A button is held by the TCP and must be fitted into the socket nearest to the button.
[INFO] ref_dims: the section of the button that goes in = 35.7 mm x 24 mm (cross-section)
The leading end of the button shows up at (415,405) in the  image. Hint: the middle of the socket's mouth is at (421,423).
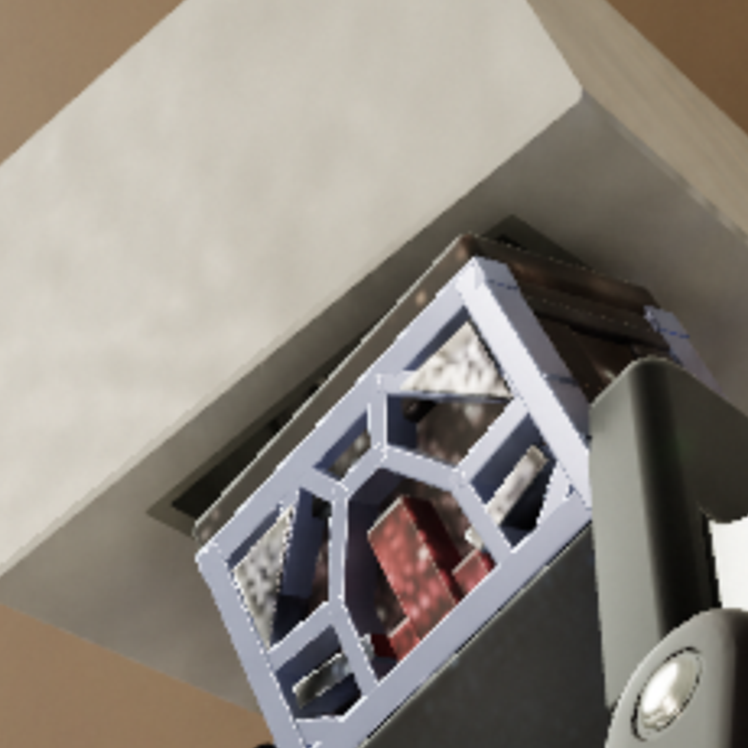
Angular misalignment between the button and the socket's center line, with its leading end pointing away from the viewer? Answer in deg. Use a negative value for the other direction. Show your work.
Leading end at (415,405)
20 mm back along its center line: (529,605)
If it were straight, that would be at (512,603)
The difference has a component of 10.3 px away from the viewer
At about 7.22 px/mm, that's 10.3 / 7.22 = 1.4 mm
Its back end leans asin(1.4 / 20) = 4° that way, so its leading end points toward the viewer
=> -4
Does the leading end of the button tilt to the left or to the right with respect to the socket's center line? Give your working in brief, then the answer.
Leading end at (415,405)
20 mm back along its center line: (529,605)
If it were straight, that would be at (512,603)
The difference has a component of 14.5 px to the right
At about 13.69 px/mm, that's 14.5 / 13.69 = 1.1 mm
Its back end leans asin(1.1 / 20) = 3° that way, so its leading end points to the left
=> left
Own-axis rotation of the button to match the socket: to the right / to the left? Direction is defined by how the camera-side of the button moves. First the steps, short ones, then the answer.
Across its leading end, its midline runs from (280,546) to (561,252)
Matched to the socket, that would run from (254,538) to (585,264)
So it's rolled about 11° to the left
=> right
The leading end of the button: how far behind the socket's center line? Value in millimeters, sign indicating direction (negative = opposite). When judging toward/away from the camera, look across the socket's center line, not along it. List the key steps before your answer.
Leading end at (415,405), socket at (421,423)
Gap along the axis ≈ 3.9 mm
Pushed straight in, it lands at (398,369)
Its miss has a component of 58.9 px toward the viewer
Scale that way ≈ 7.45 px/mm
Offset = 58.9 / 7.45 = 7.9 mm
=> -7.9
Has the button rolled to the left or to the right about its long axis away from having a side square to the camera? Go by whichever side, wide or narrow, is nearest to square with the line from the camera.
left
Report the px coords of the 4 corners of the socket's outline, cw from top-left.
(165,504), (510,224), (667,346), (344,595)
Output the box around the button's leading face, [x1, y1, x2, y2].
[181, 218, 647, 563]
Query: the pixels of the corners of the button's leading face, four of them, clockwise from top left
(467,218), (647,282), (371,563), (181,528)
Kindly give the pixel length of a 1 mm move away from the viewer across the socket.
7.2
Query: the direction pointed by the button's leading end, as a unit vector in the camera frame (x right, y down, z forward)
[-0.38, -0.69, 0.61]
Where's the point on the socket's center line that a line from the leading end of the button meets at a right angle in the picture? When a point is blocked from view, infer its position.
(438,458)
